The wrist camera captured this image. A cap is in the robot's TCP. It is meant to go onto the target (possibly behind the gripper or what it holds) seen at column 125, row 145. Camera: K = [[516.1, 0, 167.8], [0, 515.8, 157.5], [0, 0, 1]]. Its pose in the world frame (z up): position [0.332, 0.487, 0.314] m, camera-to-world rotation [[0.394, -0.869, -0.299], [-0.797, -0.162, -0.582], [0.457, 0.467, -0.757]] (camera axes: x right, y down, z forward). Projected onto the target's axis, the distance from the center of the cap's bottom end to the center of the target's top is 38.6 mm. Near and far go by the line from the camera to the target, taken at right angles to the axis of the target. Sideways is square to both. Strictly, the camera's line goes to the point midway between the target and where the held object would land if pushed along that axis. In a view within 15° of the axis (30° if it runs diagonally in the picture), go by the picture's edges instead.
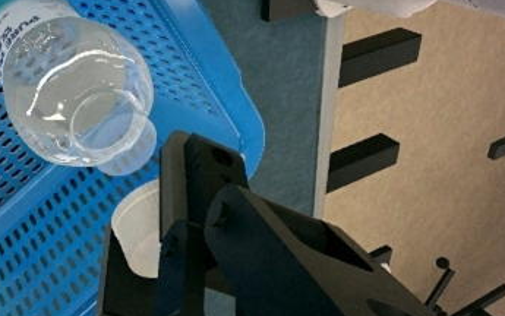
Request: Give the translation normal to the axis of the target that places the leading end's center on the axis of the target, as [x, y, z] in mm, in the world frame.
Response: [1.9, -4.6, 0.0]
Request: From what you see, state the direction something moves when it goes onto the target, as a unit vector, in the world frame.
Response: [0.00, 0.00, -1.00]
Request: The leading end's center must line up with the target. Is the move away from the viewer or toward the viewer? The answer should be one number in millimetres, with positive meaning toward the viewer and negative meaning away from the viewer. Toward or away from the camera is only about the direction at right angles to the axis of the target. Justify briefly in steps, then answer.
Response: Leading end at (161, 207), target at (125, 145)
Gap along the axis ≈ 38.6 mm
Pushed straight on, it lands at (111, 148)
Its miss has a component of 6.6 px toward the viewer
Scale that way ≈ 2.31 px/mm
Offset = 6.6 / 2.31 = 2.9 mm
=> -2.9
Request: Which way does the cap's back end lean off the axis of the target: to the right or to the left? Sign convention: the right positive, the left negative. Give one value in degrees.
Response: -14
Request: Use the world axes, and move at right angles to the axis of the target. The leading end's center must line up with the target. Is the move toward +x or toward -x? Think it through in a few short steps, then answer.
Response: Move to the right ≈ 4.1 mm, along [0.84, -0.54, 0.00]
Move away from the viewer ≈ 2.9 mm, along [-0.54, -0.84, 0.00]
x: 4.1 × 0.84 + 2.9 × -0.54 = 1.9 mm
=> +x
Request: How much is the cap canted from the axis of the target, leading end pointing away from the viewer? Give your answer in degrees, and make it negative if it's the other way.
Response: -13
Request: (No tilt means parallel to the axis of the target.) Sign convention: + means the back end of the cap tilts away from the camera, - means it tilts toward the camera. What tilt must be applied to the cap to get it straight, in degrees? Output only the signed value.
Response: -13
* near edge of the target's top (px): (105, 122)
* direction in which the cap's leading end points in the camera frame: [-0.35, -0.73, 0.58]
